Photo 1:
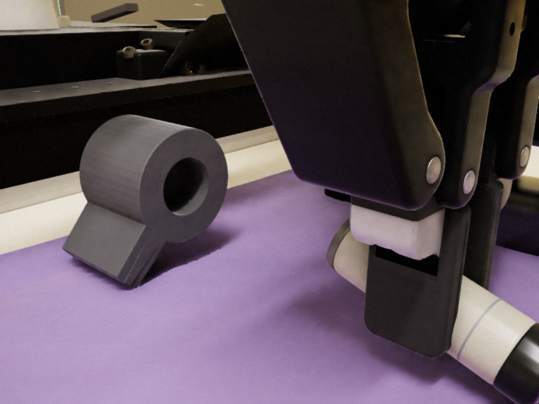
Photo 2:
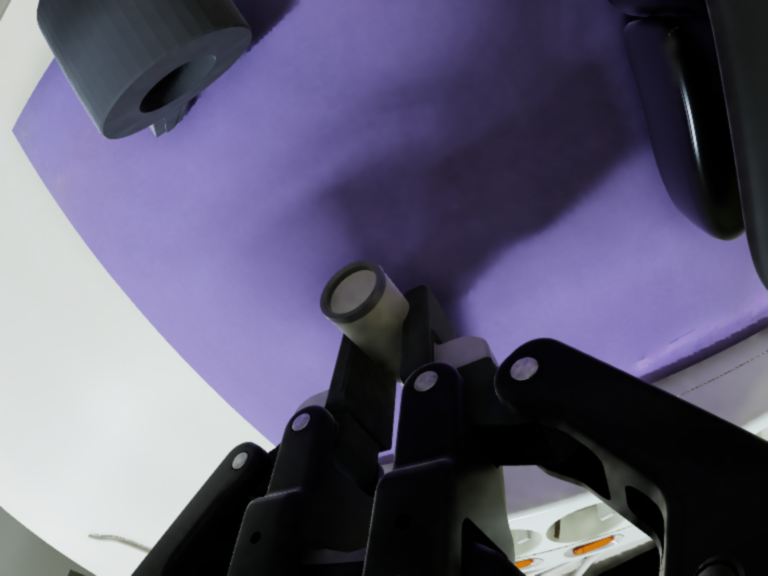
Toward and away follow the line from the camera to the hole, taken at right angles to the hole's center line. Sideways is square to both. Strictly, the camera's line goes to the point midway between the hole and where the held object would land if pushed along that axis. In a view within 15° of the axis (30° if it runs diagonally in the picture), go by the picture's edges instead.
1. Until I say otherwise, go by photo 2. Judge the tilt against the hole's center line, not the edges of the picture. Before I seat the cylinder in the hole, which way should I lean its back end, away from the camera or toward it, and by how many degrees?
Toward the camera, by 15 degrees.
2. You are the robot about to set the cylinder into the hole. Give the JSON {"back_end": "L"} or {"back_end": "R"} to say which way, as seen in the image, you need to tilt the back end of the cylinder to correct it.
{"back_end": "L"}
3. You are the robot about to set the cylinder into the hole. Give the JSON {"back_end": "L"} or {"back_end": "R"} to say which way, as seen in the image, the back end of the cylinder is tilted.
{"back_end": "R"}
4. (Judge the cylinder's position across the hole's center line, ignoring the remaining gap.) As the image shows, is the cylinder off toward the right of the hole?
Yes
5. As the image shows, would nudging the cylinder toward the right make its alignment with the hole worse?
Yes
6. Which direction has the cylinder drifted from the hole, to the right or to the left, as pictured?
It has drifted to the right.
